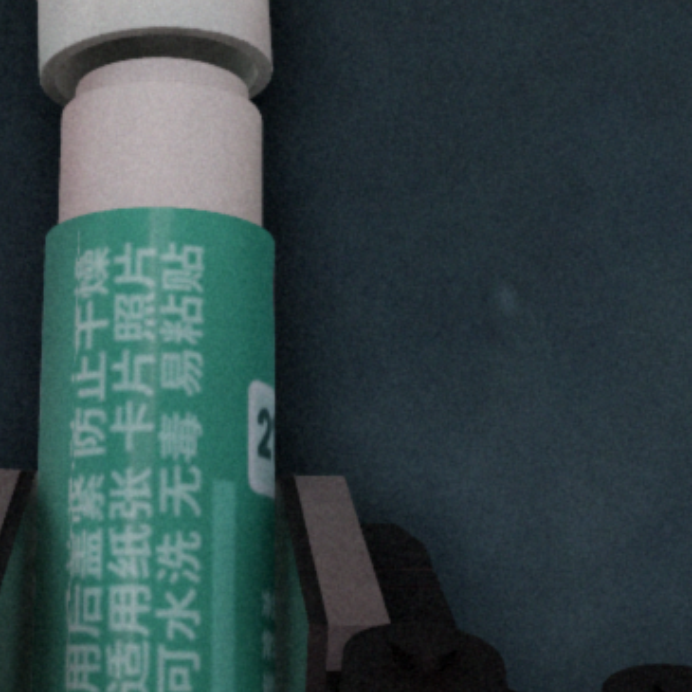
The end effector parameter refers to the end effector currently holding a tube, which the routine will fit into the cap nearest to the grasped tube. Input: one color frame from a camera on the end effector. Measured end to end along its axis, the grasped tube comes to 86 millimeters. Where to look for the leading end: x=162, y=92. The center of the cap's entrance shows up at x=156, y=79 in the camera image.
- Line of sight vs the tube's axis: 67°
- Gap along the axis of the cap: 2 mm
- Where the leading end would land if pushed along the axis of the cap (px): x=161, y=78
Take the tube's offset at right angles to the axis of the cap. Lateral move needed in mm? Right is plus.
-1 mm
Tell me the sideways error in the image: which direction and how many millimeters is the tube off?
Right, 1 mm
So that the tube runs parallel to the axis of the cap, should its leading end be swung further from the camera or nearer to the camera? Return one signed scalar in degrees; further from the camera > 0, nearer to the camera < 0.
0
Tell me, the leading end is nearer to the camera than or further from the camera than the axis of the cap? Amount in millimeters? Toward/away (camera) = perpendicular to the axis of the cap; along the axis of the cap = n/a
0 mm
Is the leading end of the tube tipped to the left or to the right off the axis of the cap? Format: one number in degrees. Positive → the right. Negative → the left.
3
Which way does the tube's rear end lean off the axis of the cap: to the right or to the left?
Left
